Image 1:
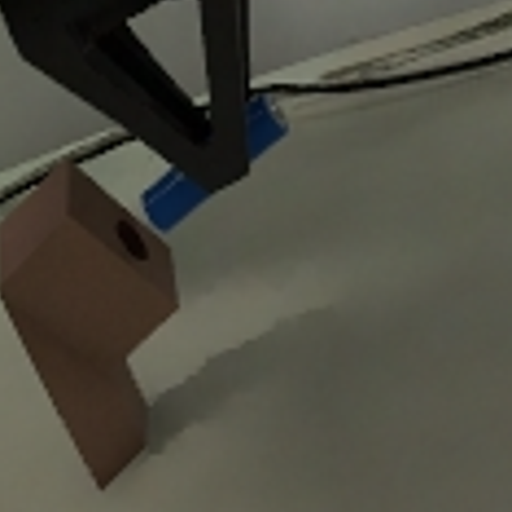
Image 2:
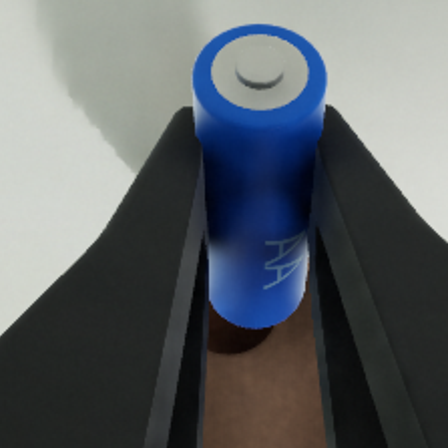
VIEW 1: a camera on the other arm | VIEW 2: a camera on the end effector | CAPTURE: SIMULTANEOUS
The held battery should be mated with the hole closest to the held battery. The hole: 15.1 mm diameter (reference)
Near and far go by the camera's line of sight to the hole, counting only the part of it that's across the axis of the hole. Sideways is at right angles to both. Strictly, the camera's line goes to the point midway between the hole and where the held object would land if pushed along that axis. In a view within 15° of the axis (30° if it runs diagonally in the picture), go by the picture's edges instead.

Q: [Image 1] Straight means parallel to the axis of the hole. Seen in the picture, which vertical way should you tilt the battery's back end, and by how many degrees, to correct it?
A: Up, 1.8°

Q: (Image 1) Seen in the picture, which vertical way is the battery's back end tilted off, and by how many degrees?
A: Down, 1.8°

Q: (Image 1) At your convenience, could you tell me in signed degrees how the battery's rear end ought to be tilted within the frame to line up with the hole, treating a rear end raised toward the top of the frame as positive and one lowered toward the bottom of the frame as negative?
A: +1.8°

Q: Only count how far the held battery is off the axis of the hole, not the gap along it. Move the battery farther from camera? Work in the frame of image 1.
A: Yes

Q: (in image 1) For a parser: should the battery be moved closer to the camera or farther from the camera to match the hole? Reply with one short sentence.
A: It should be moved farther from the camera.
